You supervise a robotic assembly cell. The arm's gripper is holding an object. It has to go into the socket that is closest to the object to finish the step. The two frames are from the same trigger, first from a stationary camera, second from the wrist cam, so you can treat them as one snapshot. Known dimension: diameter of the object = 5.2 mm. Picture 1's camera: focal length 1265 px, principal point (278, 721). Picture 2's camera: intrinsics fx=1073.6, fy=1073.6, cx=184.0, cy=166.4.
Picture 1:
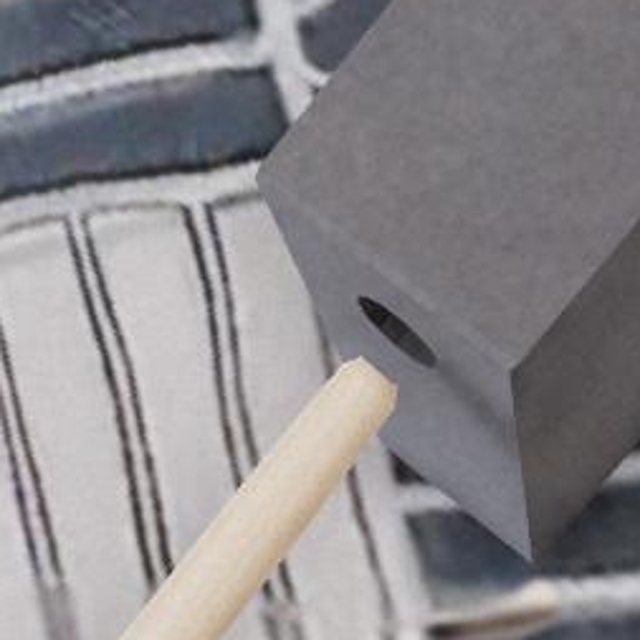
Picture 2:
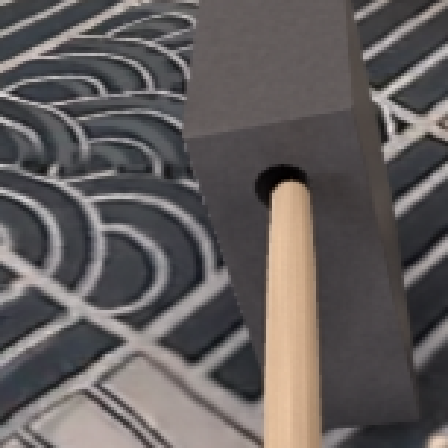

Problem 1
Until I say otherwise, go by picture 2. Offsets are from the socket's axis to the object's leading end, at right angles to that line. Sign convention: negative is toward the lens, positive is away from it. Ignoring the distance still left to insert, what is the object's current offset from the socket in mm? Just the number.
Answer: -2.0
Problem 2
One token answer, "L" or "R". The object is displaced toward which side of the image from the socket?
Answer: R
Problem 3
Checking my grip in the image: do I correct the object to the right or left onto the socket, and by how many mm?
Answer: Left, 0.9 mm
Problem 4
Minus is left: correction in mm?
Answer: -0.9 mm
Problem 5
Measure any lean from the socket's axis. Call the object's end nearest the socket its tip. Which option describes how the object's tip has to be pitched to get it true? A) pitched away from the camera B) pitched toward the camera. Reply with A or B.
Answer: A
